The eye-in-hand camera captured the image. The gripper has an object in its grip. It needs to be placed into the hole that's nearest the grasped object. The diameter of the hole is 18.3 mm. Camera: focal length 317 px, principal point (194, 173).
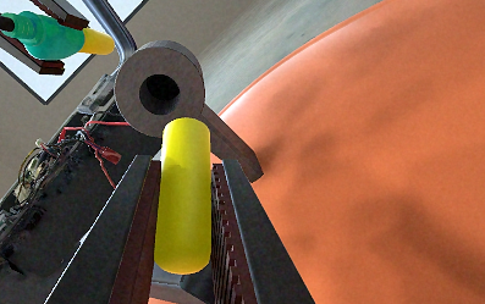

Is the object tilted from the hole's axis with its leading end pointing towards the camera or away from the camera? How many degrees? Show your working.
Leading end at (186, 134)
30 mm back along its center line: (183, 205)
If it were straight, that would be at (185, 174)
The difference has a component of 35.9 px away from the camera
At about 3.04 px/mm, that's 35.9 / 3.04 = 11.8 mm
Its rear end leans asin(11.8 / 30) = 23° that way, so its leading end points towards the camera
Final answer: 23 deg towards
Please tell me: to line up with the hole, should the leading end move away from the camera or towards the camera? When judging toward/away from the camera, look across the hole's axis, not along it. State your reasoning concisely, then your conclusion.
Leading end at (186, 134), hole at (159, 95)
Gap along the axis ≈ 34.8 mm
Pushed straight in, it lands at (187, 106)
Its miss has a component of 5.3 px away from the camera
Scale that way ≈ 2.2 px/mm
Offset = 5.3 / 2.2 = 2.4 mm
Final answer: towards
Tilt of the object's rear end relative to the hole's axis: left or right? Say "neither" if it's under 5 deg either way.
neither
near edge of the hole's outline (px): (163, 74)
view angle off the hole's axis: 15 deg
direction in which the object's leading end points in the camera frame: [0.01, -0.78, 0.62]
